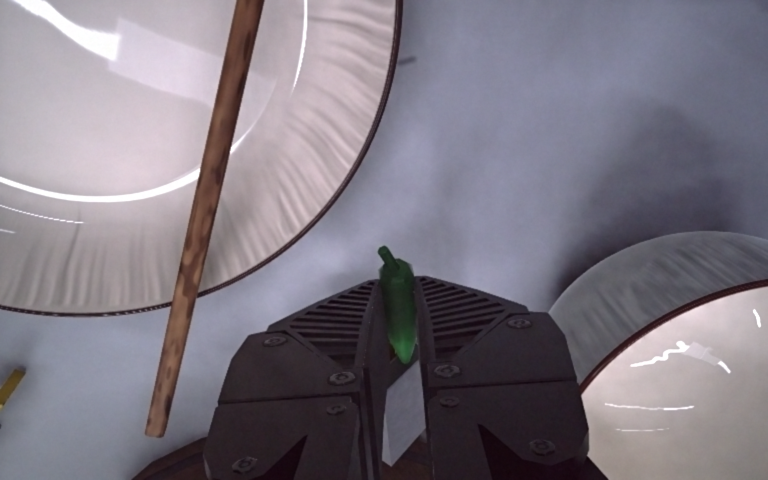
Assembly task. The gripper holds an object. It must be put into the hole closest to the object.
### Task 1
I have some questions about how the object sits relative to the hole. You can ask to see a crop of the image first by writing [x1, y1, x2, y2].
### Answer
[360, 270, 520, 430]
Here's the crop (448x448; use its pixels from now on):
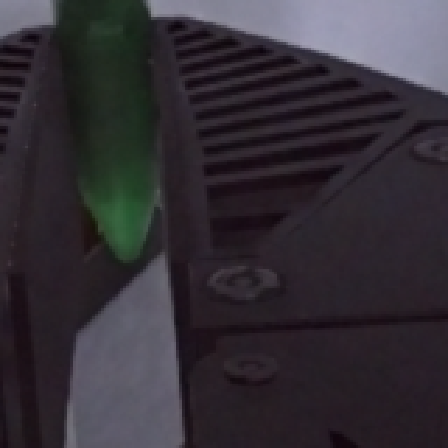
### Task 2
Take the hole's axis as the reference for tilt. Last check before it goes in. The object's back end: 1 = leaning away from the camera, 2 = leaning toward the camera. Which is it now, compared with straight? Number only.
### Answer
2
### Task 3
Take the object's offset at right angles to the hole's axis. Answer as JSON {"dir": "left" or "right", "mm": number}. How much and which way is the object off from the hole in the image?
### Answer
{"dir": "right", "mm": 9}
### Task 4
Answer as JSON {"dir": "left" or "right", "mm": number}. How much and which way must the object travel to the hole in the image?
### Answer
{"dir": "left", "mm": 9}
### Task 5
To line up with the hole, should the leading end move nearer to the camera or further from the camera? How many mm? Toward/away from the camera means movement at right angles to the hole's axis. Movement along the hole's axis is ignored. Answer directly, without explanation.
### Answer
6 mm further
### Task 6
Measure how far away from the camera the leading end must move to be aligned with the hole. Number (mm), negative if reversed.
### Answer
6
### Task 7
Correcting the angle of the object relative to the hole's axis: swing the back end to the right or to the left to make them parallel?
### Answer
Right
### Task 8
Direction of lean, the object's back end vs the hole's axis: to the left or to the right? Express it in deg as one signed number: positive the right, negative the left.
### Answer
-2
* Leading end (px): (127, 253)
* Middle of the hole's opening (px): (51, 232)
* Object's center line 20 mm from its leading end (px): (117, 157)
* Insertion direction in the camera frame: [0.08, 0.86, 0.50]
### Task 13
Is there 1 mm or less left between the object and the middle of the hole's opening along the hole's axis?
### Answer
Yes
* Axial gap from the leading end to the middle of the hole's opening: 1 mm
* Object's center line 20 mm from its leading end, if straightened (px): (118, 126)
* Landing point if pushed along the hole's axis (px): (128, 257)
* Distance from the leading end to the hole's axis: 11 mm
